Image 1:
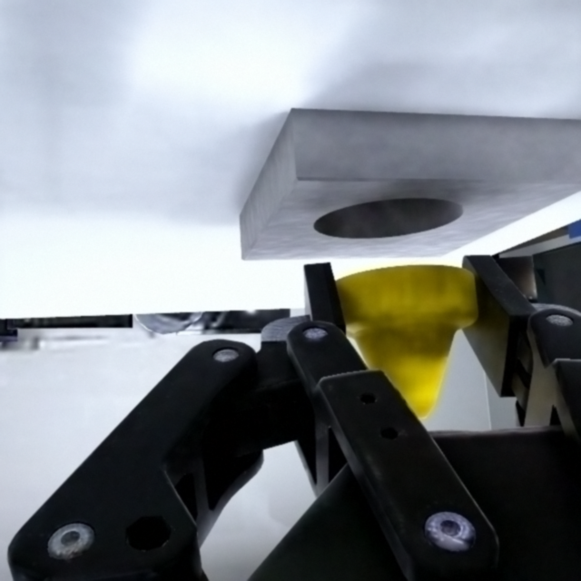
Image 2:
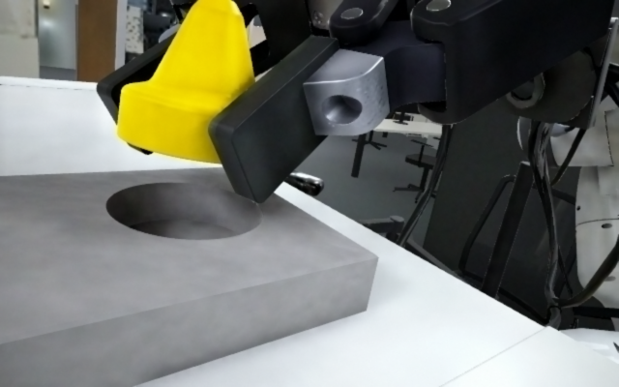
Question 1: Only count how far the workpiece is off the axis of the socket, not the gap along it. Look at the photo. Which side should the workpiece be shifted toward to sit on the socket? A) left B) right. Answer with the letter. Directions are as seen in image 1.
A
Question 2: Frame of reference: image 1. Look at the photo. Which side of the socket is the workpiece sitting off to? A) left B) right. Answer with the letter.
B
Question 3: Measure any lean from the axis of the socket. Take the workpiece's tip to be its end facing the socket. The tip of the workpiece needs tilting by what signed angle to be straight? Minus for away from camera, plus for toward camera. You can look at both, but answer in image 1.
+5°
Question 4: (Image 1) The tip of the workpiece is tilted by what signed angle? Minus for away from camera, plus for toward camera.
-5°
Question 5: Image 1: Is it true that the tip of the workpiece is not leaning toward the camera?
Yes
